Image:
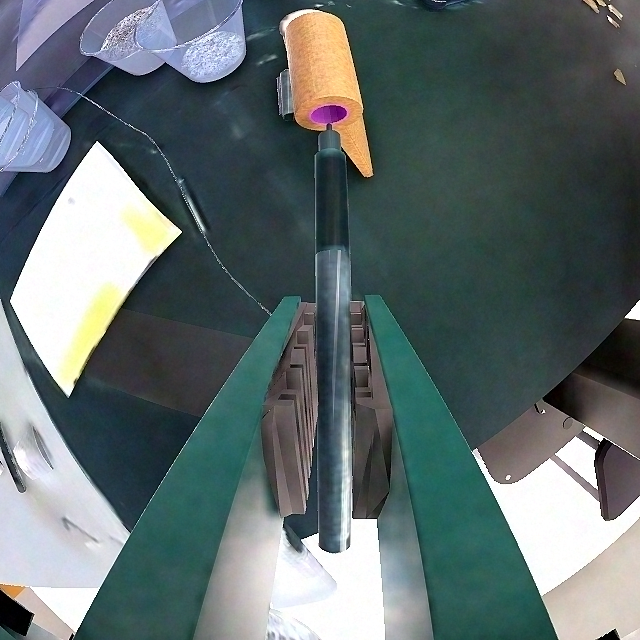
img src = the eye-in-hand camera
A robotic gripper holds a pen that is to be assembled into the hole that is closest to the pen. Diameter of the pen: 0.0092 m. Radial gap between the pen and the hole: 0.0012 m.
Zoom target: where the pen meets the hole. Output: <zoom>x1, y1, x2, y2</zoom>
<zoom>250, 60, 410, 220</zoom>
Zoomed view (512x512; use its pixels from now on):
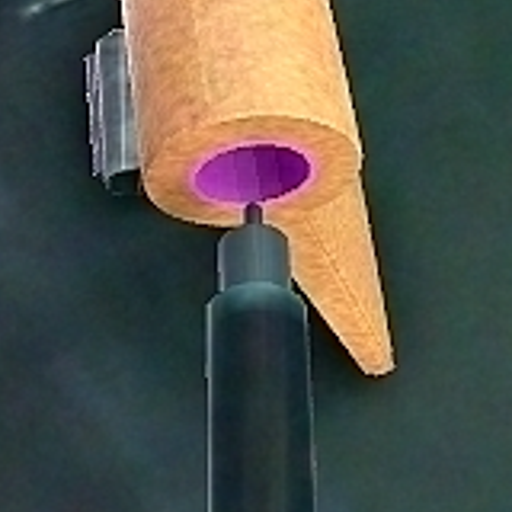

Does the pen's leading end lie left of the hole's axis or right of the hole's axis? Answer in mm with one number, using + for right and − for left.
-0.5

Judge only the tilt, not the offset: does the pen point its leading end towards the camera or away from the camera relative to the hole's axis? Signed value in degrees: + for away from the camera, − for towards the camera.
12

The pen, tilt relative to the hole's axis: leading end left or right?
right

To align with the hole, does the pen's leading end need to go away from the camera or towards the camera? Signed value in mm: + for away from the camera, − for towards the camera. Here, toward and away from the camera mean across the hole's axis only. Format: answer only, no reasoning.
0.1

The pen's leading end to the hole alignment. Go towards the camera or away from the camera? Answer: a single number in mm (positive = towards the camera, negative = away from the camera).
-0.1

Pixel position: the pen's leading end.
(252, 204)

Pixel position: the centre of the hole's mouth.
(253, 175)

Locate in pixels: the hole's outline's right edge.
(311, 168)

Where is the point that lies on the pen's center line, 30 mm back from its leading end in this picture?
(260, 459)

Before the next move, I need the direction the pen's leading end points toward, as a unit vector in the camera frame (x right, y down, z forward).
[-0.01, -0.99, 0.12]

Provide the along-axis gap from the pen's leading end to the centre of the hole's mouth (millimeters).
3.6 mm

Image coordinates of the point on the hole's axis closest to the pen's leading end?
(258, 204)

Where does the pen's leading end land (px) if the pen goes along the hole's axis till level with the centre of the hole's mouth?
(248, 175)

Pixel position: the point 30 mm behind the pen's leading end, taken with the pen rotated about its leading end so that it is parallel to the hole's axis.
(293, 482)

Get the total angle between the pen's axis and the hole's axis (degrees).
13°
